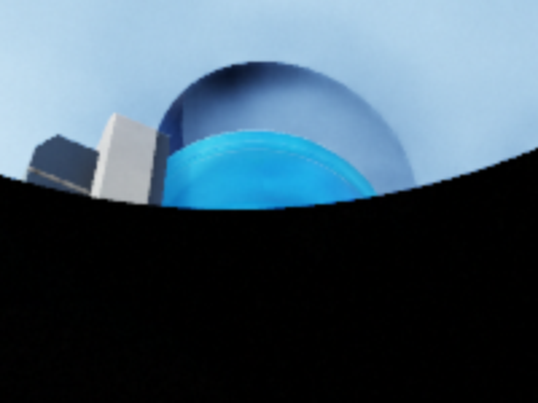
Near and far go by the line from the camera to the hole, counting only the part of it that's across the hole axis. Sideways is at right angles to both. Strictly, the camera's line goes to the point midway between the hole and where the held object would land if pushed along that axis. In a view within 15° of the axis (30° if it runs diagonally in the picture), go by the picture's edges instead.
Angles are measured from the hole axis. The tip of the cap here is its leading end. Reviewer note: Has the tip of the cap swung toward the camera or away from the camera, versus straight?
The tip has swung 11° away from the camera.

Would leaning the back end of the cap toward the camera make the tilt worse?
Yes

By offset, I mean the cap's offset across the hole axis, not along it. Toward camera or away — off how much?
3 mm away from the camera.

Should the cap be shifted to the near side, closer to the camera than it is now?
Yes

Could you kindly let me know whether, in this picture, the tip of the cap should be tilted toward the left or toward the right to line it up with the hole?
The tip should be tilted toward the right.

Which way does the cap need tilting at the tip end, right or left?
Right
